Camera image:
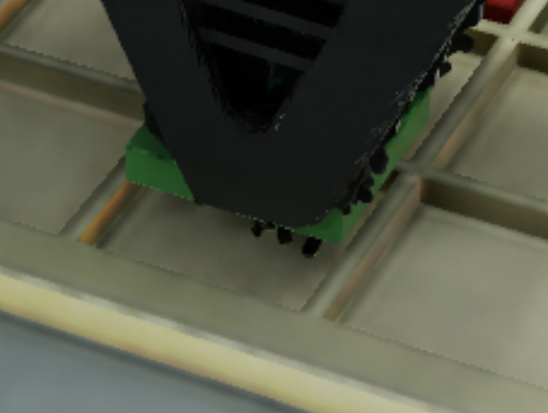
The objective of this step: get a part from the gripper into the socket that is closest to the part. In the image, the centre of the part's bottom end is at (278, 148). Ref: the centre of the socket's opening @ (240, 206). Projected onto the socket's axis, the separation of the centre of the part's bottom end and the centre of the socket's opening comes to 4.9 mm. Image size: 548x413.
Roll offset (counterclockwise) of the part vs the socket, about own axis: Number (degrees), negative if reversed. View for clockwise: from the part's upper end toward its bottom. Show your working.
Across its bottom, its midline runs from (173, 117) to (386, 180)
Matched to the socket, that would run from (175, 116) to (385, 182)
So it's rolled about 1° counterclockwise
So: 1
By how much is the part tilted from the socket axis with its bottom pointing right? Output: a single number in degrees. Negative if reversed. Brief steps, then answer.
Bottom at (278, 148)
10 mm back along its center line: (282, 74)
If it were straight, that would be at (279, 74)
The difference has a component of 2.6 px right
At about 9.19 px/mm, that's 2.6 / 9.19 = 0.3 mm
Its upper end leans asin(0.3 / 10) = 2° that way, so its bottom points left
So: -2
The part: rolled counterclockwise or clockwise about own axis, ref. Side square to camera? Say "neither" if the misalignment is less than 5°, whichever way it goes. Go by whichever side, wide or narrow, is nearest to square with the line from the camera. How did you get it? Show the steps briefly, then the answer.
Across its bottom, its midline runs from (173, 117) to (386, 180)
Square to the camera, that would run from (162, 143) to (395, 153)
So it's rolled about 22° clockwise
So: Clockwise
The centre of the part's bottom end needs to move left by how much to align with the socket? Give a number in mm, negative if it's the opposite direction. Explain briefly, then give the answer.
Bottom at (278, 148), socket at (240, 206)
Gap along the axis ≈ 4.9 mm
Pushed straight in, it lands at (278, 184)
Its miss has a component of 37.4 px right
Scale that way ≈ 8.94 px/mm
Offset = 37.4 / 8.94 = 4.2 mm
So: 4.2
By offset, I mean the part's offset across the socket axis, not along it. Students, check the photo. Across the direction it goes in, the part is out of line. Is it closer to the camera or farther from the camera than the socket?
Farther
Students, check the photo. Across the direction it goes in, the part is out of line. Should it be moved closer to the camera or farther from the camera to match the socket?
Closer
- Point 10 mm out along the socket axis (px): (240, 133)
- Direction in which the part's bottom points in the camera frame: [0.00, 0.73, 0.68]
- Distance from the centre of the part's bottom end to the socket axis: 5.9 mm
